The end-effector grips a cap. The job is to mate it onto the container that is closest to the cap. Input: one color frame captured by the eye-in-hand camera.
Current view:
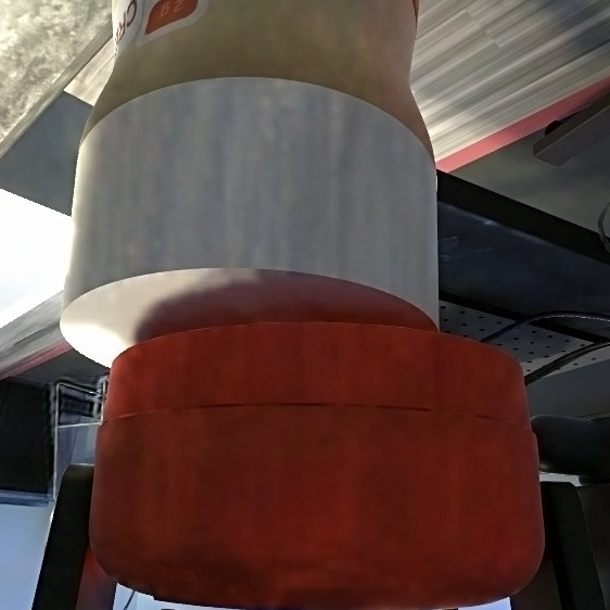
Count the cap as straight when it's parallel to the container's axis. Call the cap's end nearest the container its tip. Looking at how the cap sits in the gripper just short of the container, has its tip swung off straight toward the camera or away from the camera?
Its tip has swung 3.8° toward the camera.

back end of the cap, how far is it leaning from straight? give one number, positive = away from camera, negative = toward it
+3.8°

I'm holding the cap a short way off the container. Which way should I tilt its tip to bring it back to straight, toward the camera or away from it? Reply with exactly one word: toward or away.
away

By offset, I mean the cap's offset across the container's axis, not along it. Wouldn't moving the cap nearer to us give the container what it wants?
Yes

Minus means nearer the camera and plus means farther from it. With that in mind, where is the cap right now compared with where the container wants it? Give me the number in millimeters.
+4.9 mm

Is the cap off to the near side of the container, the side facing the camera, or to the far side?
far

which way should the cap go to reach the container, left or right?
left
